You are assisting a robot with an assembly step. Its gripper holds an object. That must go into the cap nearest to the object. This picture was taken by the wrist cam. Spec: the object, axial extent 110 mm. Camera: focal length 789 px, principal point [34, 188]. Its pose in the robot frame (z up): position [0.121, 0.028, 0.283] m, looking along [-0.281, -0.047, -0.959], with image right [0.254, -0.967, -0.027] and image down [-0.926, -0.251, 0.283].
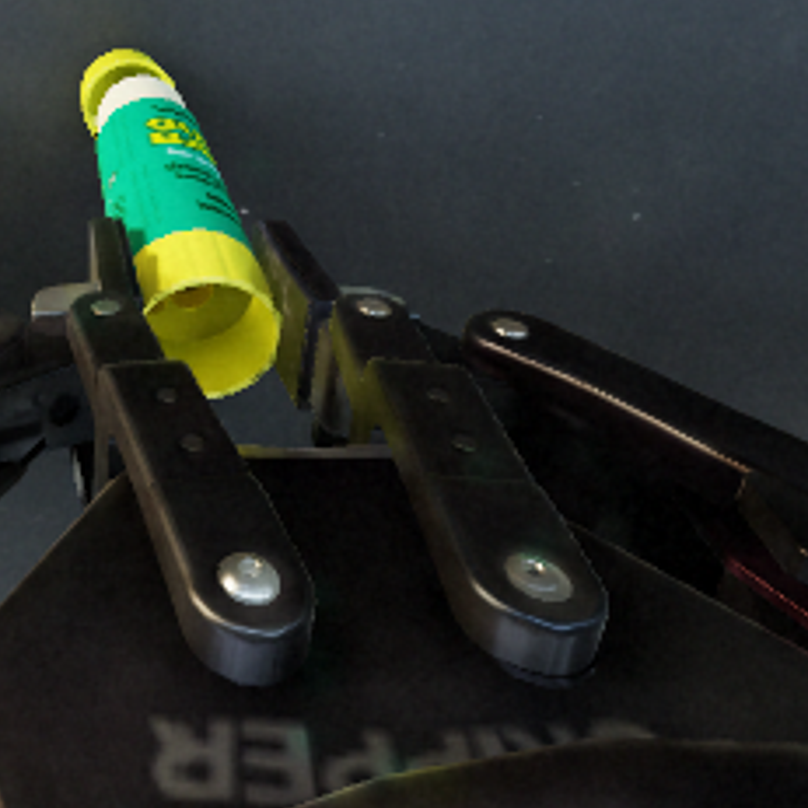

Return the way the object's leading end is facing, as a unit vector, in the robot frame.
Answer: [0.20, 0.08, -0.98]

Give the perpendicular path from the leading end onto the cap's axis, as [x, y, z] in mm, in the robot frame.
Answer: [-0.5, 1.8, 0.0]

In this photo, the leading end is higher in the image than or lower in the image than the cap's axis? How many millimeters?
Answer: 0.0 mm

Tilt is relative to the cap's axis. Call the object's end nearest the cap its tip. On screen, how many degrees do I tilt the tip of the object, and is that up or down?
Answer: 12.2°, down

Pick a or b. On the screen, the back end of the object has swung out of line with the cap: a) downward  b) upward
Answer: a

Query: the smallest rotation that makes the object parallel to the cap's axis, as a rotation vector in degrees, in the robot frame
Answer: [-4, 11, 0]

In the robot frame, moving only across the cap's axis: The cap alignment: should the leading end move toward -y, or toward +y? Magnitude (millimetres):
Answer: +y, 1.8 mm

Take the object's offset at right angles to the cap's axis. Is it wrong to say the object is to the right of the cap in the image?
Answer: No

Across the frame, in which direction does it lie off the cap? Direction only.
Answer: right

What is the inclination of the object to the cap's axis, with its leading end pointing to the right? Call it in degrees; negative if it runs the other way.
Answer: -1.4

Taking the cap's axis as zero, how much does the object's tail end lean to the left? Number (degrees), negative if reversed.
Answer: -1.4
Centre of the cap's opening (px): [130, 106]
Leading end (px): [139, 112]
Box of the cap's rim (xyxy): [88, 63, 173, 148]
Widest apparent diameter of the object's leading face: 80 px
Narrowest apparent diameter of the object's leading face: 72 px
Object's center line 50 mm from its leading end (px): [161, 189]
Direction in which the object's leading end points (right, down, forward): [0.00, -0.48, 0.88]

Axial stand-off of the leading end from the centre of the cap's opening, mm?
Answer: Can't tell exactly when looking along the axis: roughly 0 to 20 mm. A look from the side would help.
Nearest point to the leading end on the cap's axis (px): [133, 112]
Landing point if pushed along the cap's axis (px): [136, 106]
